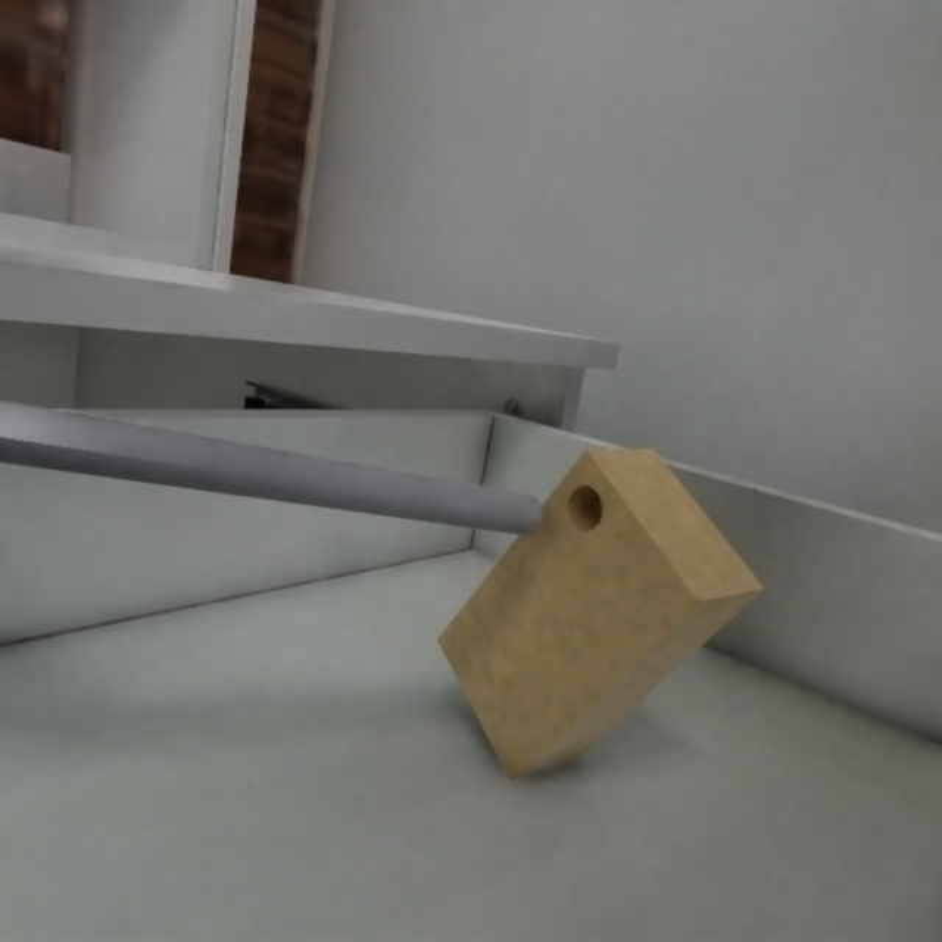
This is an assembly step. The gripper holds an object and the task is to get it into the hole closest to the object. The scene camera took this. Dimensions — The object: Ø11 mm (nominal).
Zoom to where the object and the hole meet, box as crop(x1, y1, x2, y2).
crop(430, 390, 640, 600)
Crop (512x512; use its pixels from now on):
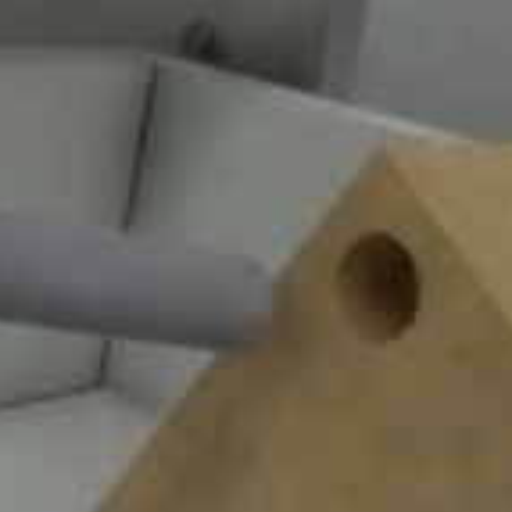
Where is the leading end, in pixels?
(248, 305)
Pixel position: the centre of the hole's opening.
(377, 287)
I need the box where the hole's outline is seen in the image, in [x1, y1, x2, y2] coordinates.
[335, 231, 420, 344]
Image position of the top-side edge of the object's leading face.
(251, 257)
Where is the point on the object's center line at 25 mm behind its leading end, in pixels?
(63, 276)
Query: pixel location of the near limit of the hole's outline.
(421, 285)
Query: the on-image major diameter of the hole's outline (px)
114 px
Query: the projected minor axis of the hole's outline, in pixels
85 px
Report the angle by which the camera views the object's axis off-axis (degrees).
50°
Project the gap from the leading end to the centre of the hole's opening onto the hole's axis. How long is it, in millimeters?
11.2 mm
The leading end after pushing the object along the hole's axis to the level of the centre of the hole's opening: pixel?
(318, 301)
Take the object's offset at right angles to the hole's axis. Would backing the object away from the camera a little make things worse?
Yes
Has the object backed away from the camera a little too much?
Yes
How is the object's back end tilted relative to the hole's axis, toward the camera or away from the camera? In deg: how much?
Away, 4°
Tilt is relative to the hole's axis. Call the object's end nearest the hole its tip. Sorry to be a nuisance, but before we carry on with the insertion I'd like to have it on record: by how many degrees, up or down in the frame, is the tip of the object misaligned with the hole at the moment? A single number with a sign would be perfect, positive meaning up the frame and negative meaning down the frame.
-10°
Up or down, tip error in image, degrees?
Down 10°
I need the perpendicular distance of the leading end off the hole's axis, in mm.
9.0 mm
